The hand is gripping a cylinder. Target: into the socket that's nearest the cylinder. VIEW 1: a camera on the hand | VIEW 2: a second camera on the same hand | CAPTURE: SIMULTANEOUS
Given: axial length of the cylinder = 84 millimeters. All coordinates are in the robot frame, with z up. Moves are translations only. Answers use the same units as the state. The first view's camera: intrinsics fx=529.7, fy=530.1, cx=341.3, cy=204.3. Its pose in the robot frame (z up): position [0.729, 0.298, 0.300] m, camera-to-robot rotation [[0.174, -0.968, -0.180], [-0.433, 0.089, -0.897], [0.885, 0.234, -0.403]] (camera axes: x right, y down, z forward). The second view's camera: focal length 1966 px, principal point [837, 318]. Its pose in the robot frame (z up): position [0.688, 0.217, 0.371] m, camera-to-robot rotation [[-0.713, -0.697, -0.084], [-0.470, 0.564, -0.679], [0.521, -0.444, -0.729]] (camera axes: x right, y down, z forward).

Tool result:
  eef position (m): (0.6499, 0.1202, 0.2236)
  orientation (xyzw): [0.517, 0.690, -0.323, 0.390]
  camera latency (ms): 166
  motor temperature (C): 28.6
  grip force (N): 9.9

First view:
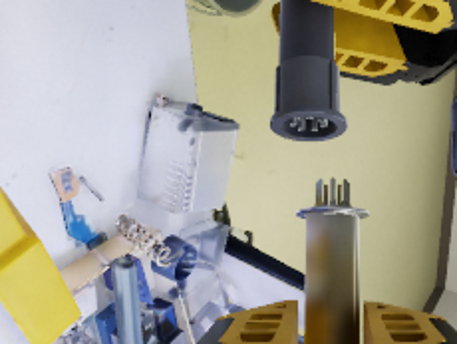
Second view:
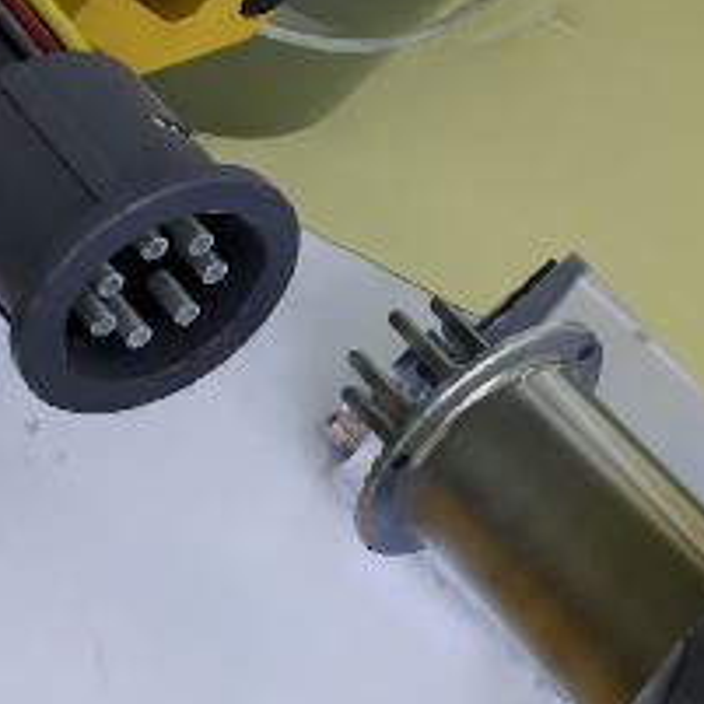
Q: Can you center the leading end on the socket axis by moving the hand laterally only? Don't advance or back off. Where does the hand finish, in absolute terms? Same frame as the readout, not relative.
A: (0.6524, 0.1326, 0.2189)
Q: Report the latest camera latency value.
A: 166 ms
